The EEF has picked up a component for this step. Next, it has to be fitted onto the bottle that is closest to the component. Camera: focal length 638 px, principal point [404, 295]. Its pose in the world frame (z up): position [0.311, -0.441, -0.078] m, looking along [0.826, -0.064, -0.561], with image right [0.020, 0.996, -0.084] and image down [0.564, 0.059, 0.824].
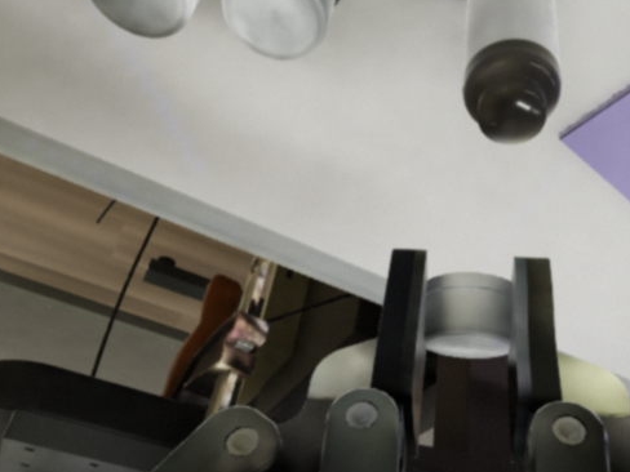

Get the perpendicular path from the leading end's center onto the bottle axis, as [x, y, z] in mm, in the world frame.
[-15.0, 7.8, 0.0]
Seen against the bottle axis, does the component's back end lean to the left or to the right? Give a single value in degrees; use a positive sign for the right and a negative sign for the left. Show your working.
Leading end at [470, 289]
10 mm back along its center line: [468, 331]
If it were straight, that would be at [469, 327]
The difference has a component of 1.0 px to the left
At about 4.63 px/mm, that's 1.0 / 4.63 = 0.2 mm
Its back end leans asin(0.2 / 10) = 1° that way, so its leading end points to the right
Final answer: -1
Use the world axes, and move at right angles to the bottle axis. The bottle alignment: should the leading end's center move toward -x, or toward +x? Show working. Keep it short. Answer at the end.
Move to the right ≈ 9.1 mm, along [-0.09, 1.00, 0.00]
Move away from the viewer ≈ -14.3 mm, along [1.00, 0.09, 0.00]
x: 9.1 × -0.09 + -14.3 × 1.0 = -15.1 mm
Final answer: -x
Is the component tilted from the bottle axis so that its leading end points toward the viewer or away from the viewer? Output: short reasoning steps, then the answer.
Leading end at [470, 289]
10 mm back along its center line: [468, 331]
If it were straight, that would be at [469, 327]
The difference has a component of 6.1 px away from the viewer
At about 2.41 px/mm, that's 6.1 / 2.41 = 2.5 mm
Its back end leans asin(2.5 / 10) = 14° that way, so its leading end points toward the viewer
Final answer: Toward
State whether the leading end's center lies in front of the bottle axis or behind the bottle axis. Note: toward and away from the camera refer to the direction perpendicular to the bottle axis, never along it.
Behind
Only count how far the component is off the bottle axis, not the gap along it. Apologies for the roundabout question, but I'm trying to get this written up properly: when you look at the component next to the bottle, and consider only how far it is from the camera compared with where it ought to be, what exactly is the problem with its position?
It's too far from the camera
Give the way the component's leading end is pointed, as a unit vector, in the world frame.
[-0.25, 0.00, -0.97]
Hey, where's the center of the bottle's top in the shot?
[511, 119]
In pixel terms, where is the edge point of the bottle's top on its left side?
[477, 120]
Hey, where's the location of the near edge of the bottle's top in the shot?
[513, 91]
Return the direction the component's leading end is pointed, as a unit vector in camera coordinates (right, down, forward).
[0.08, -0.94, 0.33]
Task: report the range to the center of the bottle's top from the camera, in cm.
16.0 cm
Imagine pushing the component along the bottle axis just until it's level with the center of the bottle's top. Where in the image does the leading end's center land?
[474, 164]
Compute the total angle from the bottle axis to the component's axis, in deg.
15
